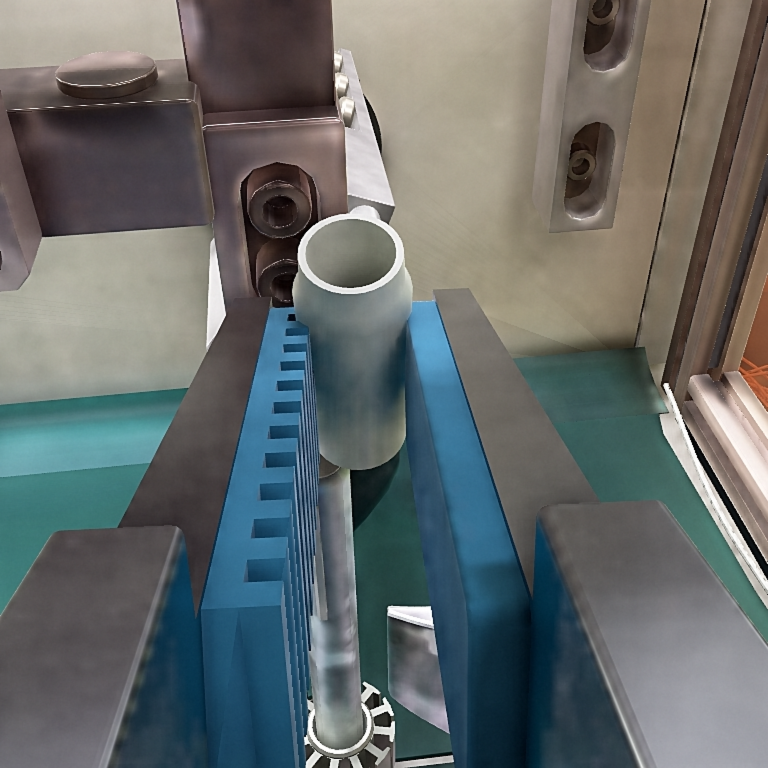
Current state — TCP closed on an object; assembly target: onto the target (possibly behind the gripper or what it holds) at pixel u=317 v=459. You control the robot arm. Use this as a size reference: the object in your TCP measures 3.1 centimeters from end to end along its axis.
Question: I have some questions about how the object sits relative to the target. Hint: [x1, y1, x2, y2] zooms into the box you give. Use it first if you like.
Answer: [130, 150, 560, 580]
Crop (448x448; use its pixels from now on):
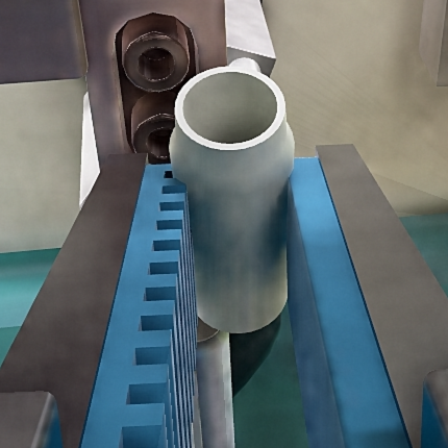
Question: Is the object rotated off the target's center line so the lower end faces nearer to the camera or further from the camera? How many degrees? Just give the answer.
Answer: further, 18°
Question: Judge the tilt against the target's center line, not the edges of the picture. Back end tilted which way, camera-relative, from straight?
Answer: Toward the camera.
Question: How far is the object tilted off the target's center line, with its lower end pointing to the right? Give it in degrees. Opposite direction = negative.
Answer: 1
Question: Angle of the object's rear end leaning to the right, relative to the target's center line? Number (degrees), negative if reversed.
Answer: -1
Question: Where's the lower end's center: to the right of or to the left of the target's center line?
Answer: right
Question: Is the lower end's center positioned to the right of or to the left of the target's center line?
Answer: right
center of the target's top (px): [195, 322]
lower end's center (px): [238, 291]
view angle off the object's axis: 30°
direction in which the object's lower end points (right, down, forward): [0.00, 0.54, 0.84]
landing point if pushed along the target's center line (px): [239, 318]
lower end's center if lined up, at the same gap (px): [193, 295]
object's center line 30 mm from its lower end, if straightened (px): [228, 44]
